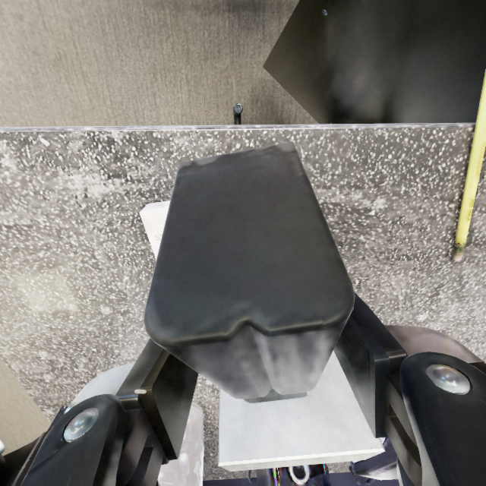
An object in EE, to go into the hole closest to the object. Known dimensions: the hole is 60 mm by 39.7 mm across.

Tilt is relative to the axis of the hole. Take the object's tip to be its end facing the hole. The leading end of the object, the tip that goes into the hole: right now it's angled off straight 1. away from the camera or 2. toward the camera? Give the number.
1
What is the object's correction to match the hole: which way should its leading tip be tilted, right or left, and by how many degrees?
Left, 2 degrees
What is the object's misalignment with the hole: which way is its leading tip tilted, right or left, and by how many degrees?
Right, 2 degrees
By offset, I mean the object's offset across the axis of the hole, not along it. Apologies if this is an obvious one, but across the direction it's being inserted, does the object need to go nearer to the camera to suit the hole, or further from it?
further
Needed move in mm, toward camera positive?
-8 mm
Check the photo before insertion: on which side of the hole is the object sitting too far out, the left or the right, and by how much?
The left, 1 mm
